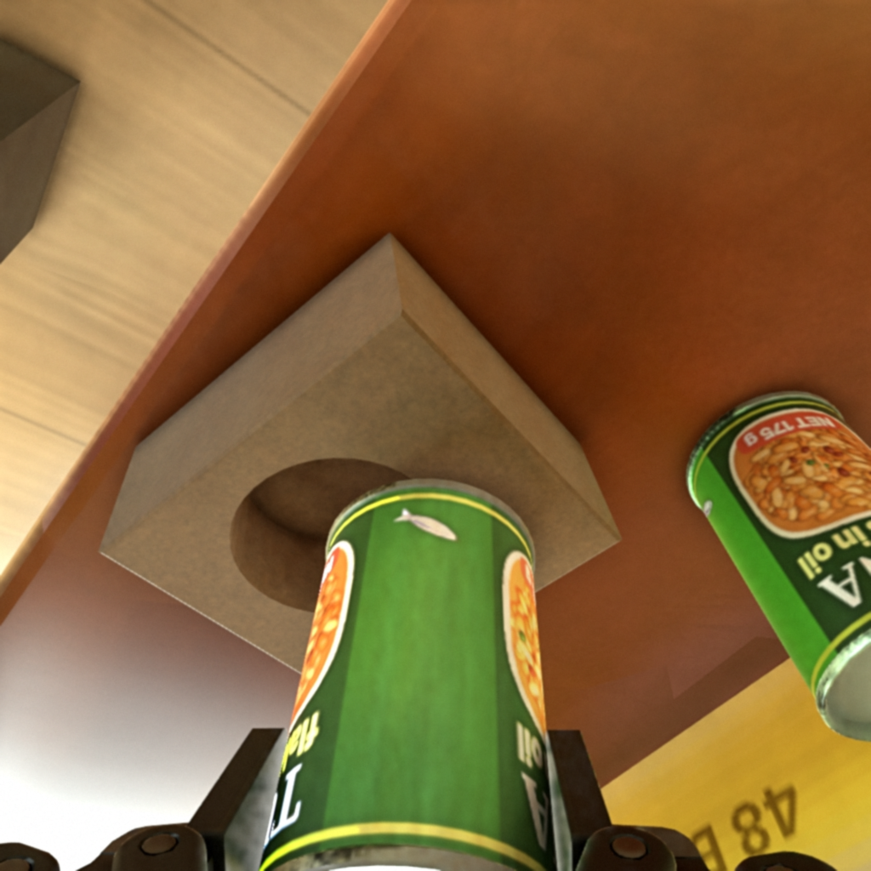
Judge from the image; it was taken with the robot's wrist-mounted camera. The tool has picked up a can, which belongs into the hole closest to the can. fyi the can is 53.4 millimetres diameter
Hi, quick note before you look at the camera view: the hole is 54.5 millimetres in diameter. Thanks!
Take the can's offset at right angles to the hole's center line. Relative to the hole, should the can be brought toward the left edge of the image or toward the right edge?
It should be brought toward the left edge.

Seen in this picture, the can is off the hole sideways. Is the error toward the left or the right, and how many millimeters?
Toward the right, 23.3 mm

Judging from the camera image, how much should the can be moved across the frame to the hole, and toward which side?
23.3 mm toward the left

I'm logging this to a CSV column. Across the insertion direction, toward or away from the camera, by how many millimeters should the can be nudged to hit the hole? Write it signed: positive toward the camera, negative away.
3.8

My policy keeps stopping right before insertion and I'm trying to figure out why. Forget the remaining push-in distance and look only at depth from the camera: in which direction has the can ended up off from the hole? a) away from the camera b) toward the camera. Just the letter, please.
a

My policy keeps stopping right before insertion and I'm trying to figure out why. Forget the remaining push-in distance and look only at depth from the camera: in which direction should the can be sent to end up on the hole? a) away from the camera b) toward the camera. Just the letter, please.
b

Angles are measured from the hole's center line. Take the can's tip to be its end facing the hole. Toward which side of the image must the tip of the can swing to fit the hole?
Left
